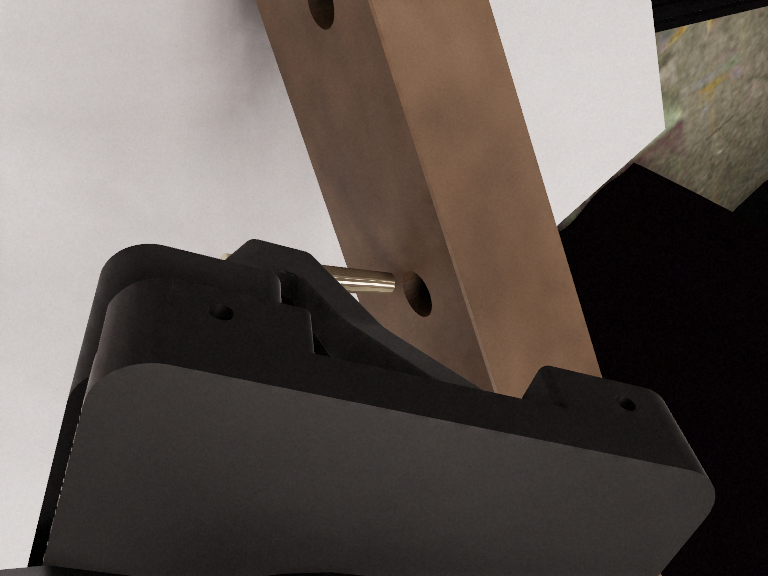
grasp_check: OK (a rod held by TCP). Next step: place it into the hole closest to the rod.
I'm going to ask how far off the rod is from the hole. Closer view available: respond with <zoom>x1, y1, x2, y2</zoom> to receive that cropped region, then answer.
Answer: <zoom>290, 190, 450, 350</zoom>
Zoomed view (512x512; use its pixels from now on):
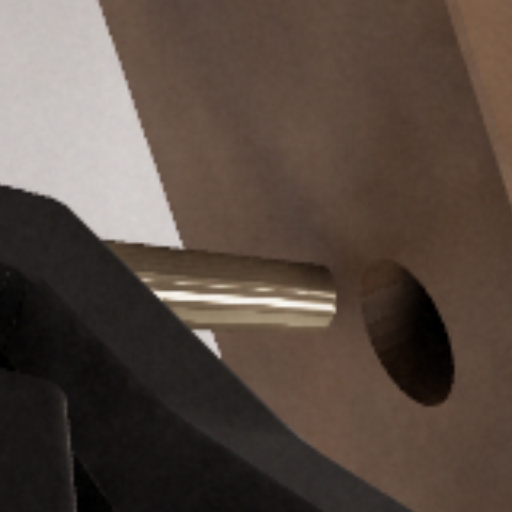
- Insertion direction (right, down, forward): [0.83, -0.35, 0.44]
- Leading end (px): [321, 299]
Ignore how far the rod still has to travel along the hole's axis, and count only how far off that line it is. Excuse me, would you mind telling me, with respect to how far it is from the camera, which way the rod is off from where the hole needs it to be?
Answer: Too far from the camera
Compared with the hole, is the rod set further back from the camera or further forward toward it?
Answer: Further back
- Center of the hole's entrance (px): [406, 332]
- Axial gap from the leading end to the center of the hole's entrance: 2 mm
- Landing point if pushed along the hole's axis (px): [343, 290]
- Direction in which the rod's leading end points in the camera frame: [0.88, 0.06, 0.48]
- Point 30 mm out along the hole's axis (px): [37, 495]
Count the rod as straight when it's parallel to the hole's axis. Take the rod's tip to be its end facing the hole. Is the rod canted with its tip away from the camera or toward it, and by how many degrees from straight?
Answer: Tip away from the camera, 5.7°
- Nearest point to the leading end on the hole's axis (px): [383, 342]
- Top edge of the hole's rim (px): [374, 259]
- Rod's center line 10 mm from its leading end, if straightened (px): [205, 349]
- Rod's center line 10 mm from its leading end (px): [198, 290]
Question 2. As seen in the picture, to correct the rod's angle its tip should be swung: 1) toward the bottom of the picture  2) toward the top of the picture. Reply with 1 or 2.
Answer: 2
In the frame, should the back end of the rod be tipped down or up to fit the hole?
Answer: down
